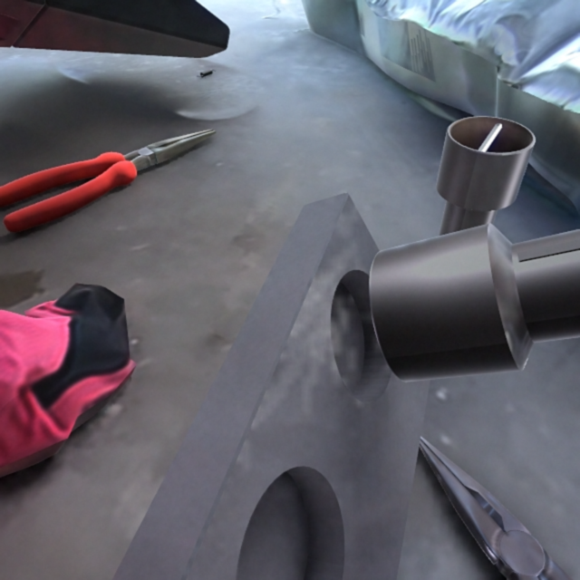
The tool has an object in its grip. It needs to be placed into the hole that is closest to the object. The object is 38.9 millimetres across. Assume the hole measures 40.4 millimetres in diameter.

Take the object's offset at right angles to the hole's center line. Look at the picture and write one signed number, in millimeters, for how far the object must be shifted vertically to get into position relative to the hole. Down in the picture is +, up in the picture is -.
+5.0 mm
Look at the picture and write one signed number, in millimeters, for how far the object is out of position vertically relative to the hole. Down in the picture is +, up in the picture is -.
-5.0 mm
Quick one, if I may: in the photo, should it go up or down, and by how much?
Down, 5.0 mm
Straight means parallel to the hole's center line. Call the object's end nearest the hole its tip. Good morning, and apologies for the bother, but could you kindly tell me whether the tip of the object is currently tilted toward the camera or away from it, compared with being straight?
Toward
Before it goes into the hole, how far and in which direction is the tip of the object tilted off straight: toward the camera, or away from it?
4.3° toward the camera
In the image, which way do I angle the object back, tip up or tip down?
Tip up
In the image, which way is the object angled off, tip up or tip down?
Tip down
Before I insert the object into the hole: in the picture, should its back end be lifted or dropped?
Dropped
